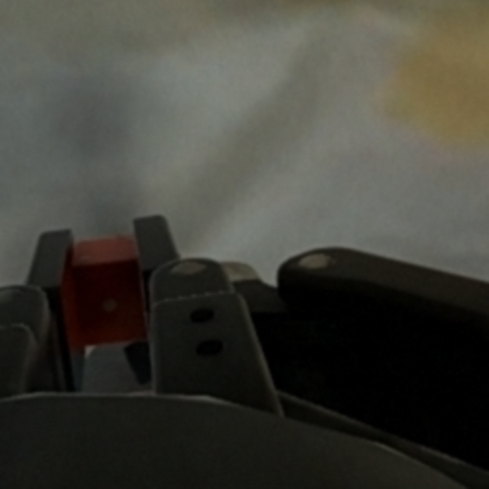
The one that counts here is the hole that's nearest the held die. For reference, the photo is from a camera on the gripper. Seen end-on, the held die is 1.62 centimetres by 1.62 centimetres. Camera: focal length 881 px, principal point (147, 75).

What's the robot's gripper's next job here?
Swing the held die's rear end 14.9 degrees to the left, pivoting on its leading end. Turn it 17.1 degrees anticlockwise, as seen from its rear end. Shift the held die 7 mm to the right and 2 mm away from the viewer. Then slide it straight in.
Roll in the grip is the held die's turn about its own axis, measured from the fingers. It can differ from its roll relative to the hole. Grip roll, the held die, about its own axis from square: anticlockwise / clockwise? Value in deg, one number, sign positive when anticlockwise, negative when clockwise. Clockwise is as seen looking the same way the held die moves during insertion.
-7.0
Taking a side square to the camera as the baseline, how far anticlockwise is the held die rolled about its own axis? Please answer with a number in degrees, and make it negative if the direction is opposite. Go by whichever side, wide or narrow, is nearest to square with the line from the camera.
-9.9
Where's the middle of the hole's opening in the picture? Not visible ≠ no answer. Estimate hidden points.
(169, 346)
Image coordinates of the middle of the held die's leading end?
(120, 327)
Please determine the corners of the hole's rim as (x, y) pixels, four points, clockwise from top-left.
(121, 348), (197, 309), (222, 343), (139, 387)
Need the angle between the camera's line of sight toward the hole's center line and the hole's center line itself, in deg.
62.7 degrees
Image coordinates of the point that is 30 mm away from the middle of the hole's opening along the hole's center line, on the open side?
(111, 216)
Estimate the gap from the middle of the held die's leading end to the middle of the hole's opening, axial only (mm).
9 mm
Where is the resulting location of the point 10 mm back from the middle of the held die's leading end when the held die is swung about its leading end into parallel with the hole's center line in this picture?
(100, 283)
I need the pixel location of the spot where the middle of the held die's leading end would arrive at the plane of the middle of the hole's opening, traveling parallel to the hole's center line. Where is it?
(138, 366)
